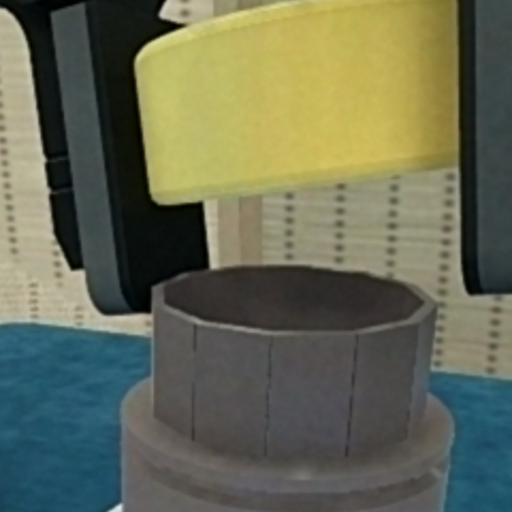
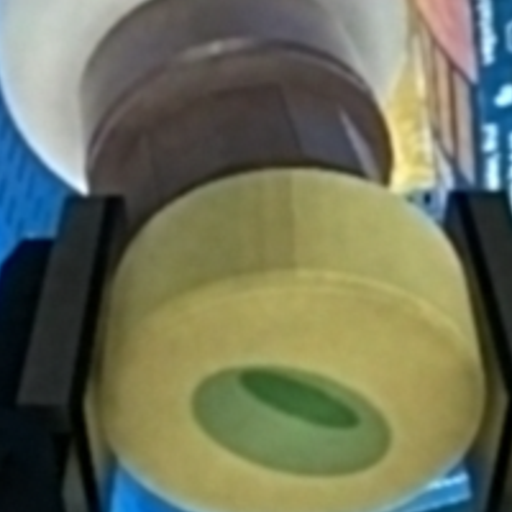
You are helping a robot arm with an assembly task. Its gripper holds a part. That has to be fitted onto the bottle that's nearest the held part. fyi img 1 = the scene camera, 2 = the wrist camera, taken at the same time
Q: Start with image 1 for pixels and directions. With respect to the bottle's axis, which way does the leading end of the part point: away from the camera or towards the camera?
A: towards

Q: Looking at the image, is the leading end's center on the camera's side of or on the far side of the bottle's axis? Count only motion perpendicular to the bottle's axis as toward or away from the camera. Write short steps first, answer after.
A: Image 1: leading end at [315, 184], bottle at [289, 294]
Image 2: leading end at [288, 303], bottle at [265, 262]
Let g be the gap along the axis, d the offset away from image 1's camera, and s the offset to the right in image 1
s ≈ 2.2 mm
In image 1 it looks 13.5 mm out along the axis: 0.97 g + 0.25 d = 13.5
In image 2 it looks 5.2 mm out along the axis: 0.72 g - 0.68 d - 0.11 s = 5.2
Solving: g = 12.6 mm, d = 5.3 mm
So: far side

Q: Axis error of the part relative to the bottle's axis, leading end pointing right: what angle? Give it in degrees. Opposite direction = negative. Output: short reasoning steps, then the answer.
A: Leading end at [315, 184]
10 mm back along its center line: [308, 98]
If it were straight, that would be at [320, 97]
The difference has a component of 12.5 px left
At about 8.59 px/mm, that's 12.5 / 8.59 = 1.5 mm
Its back end leans asin(1.5 / 10) = 9° that way, so its leading end points right
So: +9

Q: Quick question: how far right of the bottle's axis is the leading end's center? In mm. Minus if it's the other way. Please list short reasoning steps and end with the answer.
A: Leading end at [315, 184], bottle at [289, 294]
Gap along the axis ≈ 12.6 mm
Pushed straight on, it lands at [308, 285]
Its miss has a component of 18.1 px right
Scale that way ≈ 8.15 px/mm
Offset = 18.1 / 8.15 = 2.2 mm
So: +2.2
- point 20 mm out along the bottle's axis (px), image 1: [299, 123]
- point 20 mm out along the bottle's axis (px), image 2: [299, 385]
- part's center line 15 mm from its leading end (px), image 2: [292, 402]
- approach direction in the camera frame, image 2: [-0.16, -0.70, 0.70]
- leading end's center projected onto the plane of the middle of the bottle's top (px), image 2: [267, 228]
